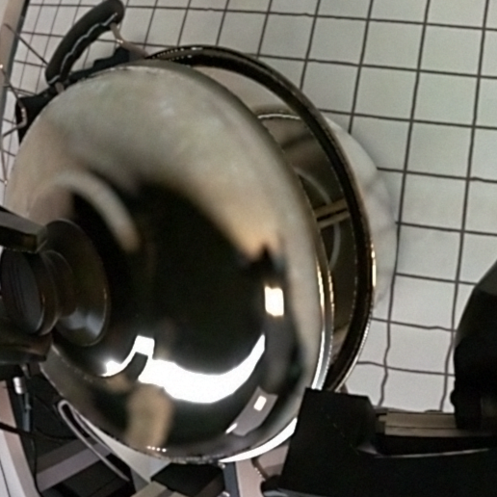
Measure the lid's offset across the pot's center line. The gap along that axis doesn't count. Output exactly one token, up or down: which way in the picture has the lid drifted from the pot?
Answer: down
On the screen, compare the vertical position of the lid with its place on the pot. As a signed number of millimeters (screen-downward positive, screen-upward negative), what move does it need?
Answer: -9.5 mm
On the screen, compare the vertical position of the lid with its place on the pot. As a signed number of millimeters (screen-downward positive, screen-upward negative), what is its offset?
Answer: +9.5 mm
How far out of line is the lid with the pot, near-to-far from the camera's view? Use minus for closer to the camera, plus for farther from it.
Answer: +11.0 mm
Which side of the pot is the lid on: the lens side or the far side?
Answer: the far side
